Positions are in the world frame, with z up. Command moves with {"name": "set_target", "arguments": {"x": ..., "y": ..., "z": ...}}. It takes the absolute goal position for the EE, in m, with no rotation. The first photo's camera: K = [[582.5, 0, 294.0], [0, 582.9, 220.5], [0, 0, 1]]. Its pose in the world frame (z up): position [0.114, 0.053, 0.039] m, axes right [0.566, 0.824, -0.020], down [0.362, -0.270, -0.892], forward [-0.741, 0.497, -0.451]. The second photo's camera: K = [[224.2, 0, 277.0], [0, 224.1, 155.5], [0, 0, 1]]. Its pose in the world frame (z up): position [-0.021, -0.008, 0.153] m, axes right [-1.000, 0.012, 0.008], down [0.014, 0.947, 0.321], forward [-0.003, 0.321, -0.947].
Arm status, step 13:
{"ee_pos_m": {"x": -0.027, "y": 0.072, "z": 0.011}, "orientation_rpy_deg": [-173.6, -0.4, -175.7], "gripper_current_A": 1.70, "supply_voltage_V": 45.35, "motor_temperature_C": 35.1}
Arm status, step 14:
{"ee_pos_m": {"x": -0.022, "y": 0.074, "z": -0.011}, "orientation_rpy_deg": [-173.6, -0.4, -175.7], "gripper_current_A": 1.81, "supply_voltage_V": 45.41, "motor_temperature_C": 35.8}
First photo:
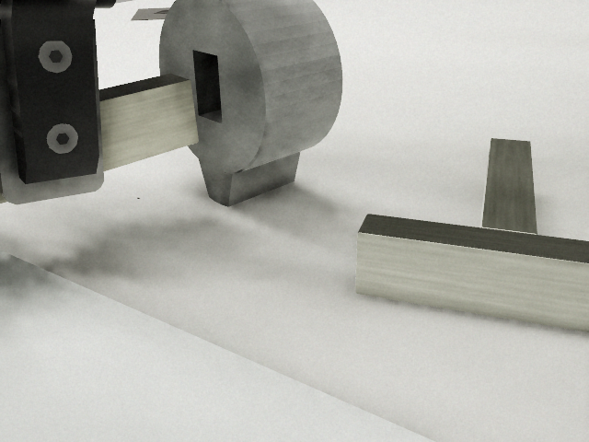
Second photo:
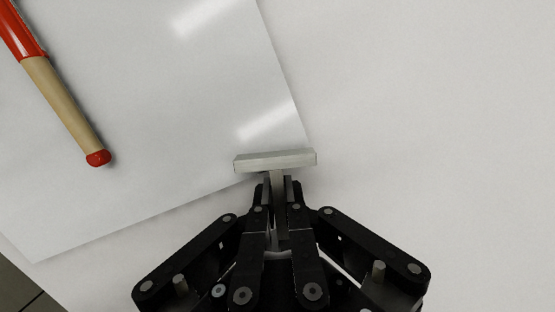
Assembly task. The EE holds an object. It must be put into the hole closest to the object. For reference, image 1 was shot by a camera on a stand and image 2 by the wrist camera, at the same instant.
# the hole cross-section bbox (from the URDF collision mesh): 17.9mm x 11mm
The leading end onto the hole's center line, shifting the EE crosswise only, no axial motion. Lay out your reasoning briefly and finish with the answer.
Now at {"x": -0.022, "y": 0.074, "z": -0.011}
Move by {"x": 0.000, "y": 0.000, "z": 0.004}
x: -0.022 + 0.000 = -0.022
y: 0.074 + 0.000 = 0.074
z: -0.011 + 0.004 = -0.007
Answer: {"name": "set_target", "arguments": {"x": -0.022, "y": 0.074, "z": -0.007}}
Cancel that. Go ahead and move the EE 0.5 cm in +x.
{"name": "set_target", "arguments": {"x": -0.017, "y": 0.074, "z": -0.011}}
